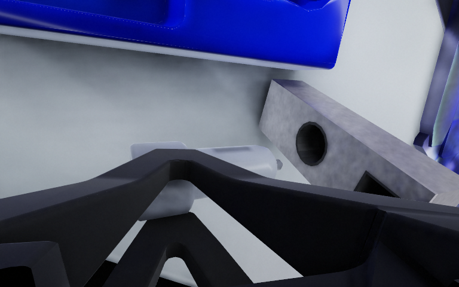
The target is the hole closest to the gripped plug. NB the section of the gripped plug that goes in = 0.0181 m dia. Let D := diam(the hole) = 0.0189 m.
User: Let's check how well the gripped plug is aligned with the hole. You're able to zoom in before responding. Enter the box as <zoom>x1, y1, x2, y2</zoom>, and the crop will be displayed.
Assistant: <zoom>240, 100, 390, 250</zoom>
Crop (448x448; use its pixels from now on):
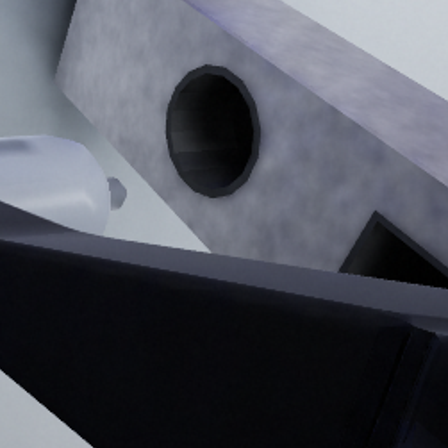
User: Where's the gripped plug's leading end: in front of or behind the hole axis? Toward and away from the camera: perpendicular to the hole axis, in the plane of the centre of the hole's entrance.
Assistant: in front
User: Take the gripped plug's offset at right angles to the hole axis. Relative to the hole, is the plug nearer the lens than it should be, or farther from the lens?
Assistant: Nearer
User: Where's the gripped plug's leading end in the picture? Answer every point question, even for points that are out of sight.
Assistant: (122, 192)
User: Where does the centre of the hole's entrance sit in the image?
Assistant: (209, 131)
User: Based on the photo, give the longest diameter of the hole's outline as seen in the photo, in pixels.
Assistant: 117 px
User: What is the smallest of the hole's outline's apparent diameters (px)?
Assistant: 82 px
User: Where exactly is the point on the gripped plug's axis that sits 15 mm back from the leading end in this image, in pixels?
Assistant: (33, 202)
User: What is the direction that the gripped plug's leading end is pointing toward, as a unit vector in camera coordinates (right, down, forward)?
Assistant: [0.91, -0.05, 0.42]
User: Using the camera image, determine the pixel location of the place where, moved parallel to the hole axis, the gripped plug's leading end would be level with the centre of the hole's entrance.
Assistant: (237, 181)
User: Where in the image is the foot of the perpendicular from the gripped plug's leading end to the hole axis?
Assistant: (97, 138)
